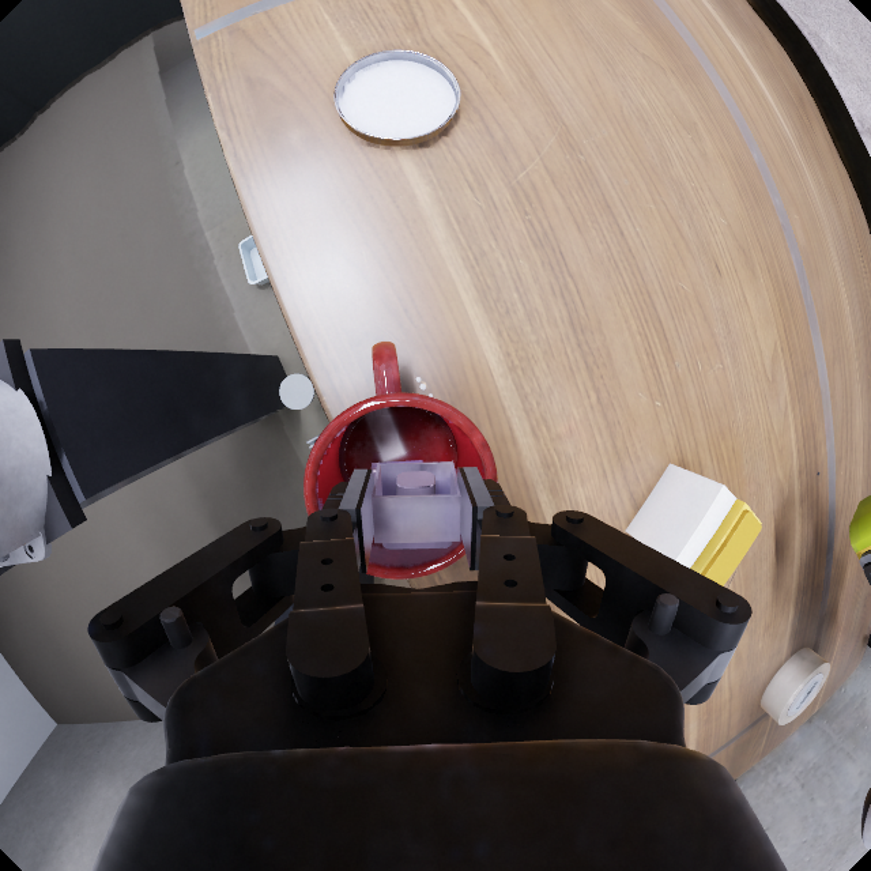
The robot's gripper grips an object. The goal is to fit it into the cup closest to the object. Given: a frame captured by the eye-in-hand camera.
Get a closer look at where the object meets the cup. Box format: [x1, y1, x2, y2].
[140, 270, 520, 650]
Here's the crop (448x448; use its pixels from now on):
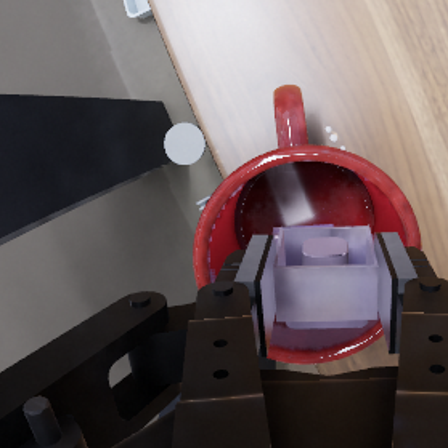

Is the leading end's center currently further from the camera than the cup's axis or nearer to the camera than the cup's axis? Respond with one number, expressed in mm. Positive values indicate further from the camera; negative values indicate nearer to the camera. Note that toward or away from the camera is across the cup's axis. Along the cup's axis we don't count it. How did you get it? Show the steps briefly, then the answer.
Leading end at (325, 251), cup at (308, 263)
Gap along the axis ≈ 14.7 mm
Pushed straight in, it lands at (323, 240)
Its miss has a component of 20.0 px nearer to the camera
Scale that way ≈ 2.43 px/mm
Offset = 20.0 / 2.43 = 8.2 mm
So: -8.2

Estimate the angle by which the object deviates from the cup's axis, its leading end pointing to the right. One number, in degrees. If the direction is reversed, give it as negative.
4

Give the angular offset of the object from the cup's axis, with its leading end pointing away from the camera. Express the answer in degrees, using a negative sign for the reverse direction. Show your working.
If it were straight, the object would be seen about 17° from end-on
It's seen about 25° from end-on
Its tail end leans 25 - 17 = 8° further from the camera, so its leading end points nearer to the camera
So: -8

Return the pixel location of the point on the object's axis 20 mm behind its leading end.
(325, 277)

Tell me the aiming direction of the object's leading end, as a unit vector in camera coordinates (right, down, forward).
[-0.05, -0.31, 0.95]

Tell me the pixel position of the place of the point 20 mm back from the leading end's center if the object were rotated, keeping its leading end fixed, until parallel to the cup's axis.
(329, 268)
